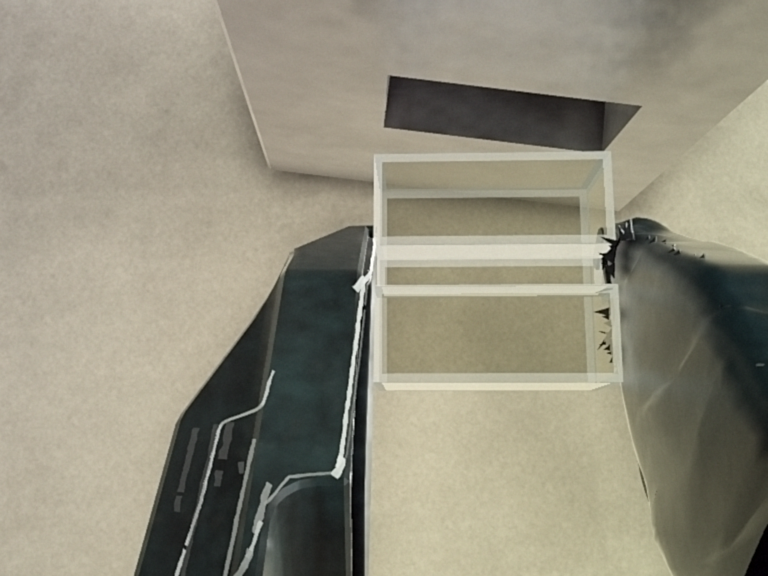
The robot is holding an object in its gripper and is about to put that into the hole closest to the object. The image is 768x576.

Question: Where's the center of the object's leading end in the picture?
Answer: (486,172)
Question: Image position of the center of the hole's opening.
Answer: (503,117)
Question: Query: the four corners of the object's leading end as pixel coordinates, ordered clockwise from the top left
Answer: (374,154), (610,151), (586,189), (379,191)
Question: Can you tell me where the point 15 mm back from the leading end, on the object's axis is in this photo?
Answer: (489,285)
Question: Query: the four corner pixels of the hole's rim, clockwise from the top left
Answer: (387,74), (642,105), (601,153), (383,127)
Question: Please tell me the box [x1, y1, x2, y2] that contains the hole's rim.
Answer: [383, 74, 642, 153]
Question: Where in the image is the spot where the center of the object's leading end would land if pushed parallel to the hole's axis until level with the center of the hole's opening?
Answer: (491,127)
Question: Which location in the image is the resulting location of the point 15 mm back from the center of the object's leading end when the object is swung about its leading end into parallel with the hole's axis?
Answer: (476,284)
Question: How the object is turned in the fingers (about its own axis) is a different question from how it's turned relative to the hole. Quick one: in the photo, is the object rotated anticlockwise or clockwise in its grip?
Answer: It's rotated anticlockwise in its grip.
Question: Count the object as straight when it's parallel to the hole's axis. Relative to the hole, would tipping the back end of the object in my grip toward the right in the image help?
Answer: No
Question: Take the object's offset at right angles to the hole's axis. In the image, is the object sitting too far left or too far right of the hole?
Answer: Left
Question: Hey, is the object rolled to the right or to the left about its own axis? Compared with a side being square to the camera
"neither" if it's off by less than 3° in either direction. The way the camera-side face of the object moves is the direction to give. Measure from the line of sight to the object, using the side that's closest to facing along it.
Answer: right
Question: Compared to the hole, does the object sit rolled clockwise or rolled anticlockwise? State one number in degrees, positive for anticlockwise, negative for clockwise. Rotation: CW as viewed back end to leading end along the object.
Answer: 4
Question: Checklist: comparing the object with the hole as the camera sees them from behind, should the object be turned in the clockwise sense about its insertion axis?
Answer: Yes
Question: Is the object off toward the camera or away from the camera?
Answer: away from the camera
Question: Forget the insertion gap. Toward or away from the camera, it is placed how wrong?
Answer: Too far away from the camera
